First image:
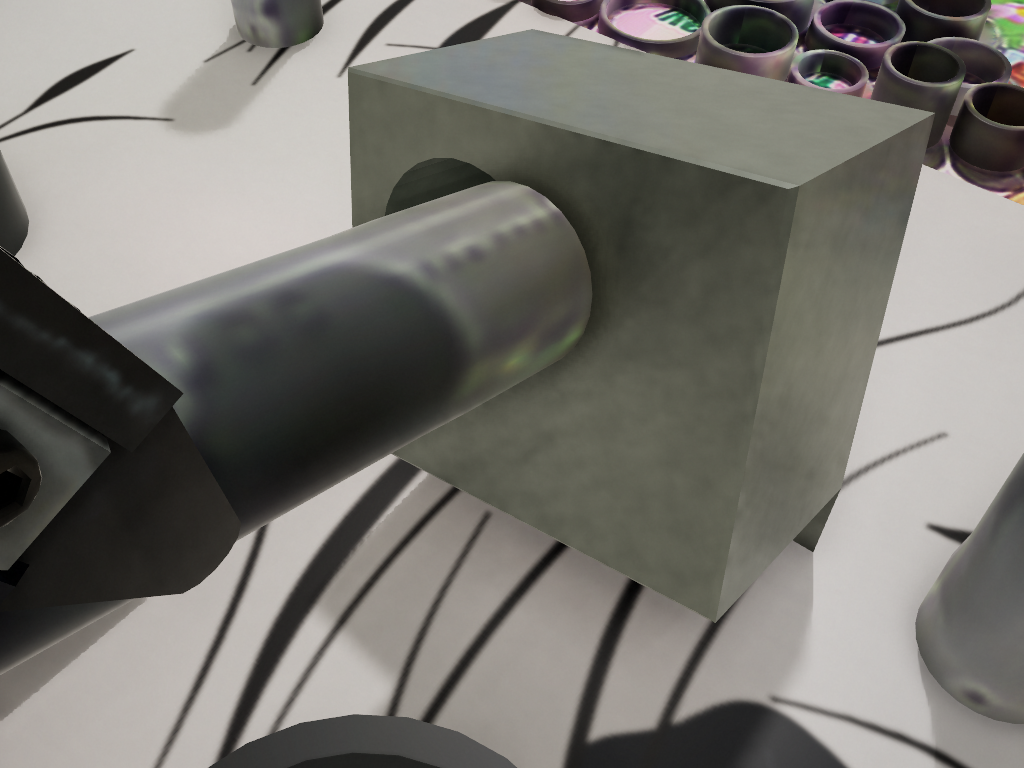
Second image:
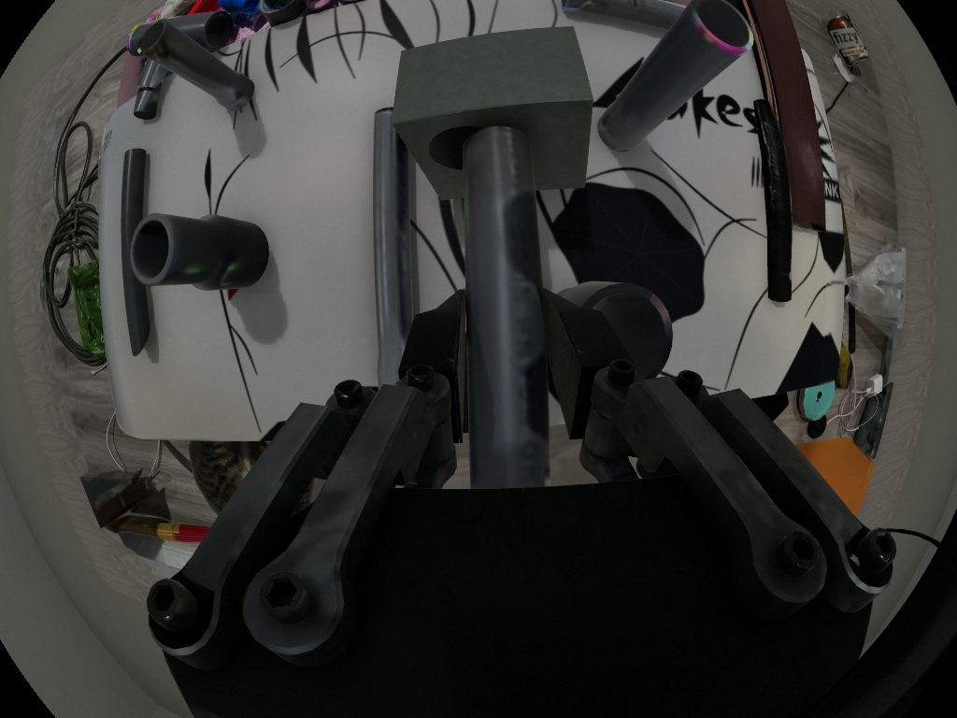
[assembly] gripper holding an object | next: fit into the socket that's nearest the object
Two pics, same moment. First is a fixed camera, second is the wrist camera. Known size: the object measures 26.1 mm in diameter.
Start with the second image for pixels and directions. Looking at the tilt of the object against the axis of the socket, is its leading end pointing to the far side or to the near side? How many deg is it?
far side, 1°
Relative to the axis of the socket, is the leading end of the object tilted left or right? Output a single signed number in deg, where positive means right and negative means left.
0
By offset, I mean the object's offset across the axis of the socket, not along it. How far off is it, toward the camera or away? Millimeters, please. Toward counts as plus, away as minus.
+4.8 mm
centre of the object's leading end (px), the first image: [513, 275]
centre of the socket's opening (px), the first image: [459, 263]
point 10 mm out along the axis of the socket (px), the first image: [412, 283]
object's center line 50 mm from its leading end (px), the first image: [217, 407]
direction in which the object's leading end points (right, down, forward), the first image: [0.61, -0.35, 0.71]
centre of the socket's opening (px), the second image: [467, 149]
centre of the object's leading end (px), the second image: [496, 147]
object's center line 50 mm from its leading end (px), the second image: [503, 264]
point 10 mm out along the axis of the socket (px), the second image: [467, 169]
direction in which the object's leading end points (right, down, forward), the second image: [-0.03, -0.99, 0.11]
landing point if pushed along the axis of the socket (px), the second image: [496, 142]
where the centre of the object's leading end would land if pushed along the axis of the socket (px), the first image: [525, 270]
